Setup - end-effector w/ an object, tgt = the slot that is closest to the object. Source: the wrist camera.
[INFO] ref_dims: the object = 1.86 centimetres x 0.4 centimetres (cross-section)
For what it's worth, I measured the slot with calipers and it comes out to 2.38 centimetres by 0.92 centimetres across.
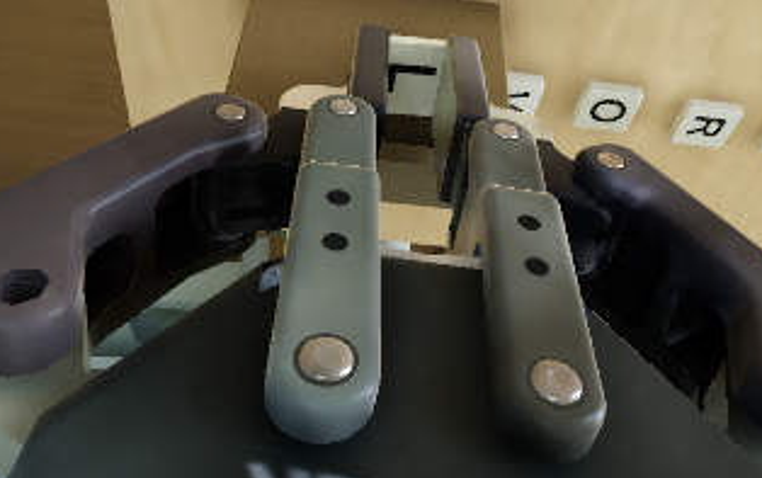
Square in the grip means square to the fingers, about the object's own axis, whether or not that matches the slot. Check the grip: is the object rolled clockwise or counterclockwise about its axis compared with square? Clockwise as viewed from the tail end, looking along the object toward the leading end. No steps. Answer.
counterclockwise
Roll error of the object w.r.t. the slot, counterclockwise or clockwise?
counterclockwise
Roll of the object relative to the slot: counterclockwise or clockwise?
counterclockwise
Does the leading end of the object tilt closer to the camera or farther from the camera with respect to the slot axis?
closer
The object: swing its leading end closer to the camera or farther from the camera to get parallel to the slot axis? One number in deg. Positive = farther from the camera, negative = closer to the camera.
+20
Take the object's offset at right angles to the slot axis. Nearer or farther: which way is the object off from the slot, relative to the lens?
Farther
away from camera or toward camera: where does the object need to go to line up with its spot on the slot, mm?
toward camera, 3 mm
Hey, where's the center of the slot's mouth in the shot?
[418, 131]
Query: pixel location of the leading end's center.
[403, 111]
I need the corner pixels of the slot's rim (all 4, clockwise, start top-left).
[370, 111], [466, 122], [468, 151], [367, 140]
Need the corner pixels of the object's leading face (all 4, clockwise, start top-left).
[363, 104], [438, 110], [441, 118], [365, 112]
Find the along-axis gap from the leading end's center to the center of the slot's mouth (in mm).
2 mm
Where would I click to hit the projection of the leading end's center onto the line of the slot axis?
[419, 126]
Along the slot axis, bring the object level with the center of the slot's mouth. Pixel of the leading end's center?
[401, 116]
